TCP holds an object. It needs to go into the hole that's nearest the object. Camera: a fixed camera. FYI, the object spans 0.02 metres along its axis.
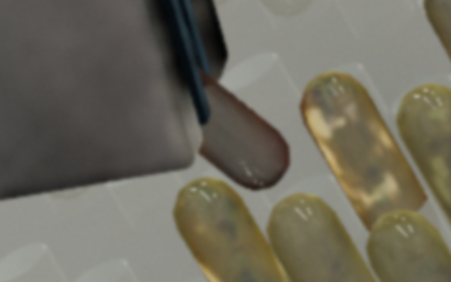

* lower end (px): [282, 177]
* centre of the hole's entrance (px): [303, 195]
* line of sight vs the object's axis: 77 degrees
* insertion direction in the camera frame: [0.49, 0.78, 0.38]
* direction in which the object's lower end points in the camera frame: [0.77, 0.60, 0.22]
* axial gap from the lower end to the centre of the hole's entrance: 3.5 mm
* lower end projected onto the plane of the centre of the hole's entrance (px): [300, 208]
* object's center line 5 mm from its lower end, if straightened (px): [256, 133]

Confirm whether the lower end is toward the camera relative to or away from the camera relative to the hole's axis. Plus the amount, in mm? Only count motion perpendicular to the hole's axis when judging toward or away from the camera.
toward, 2.4 mm

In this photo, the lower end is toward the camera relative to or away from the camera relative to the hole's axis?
toward

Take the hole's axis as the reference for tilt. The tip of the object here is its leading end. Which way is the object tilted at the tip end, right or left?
Right

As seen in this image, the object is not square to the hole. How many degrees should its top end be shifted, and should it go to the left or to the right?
20 degrees, to the right

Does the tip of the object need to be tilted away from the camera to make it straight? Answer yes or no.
yes

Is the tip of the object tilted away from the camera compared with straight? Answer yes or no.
no
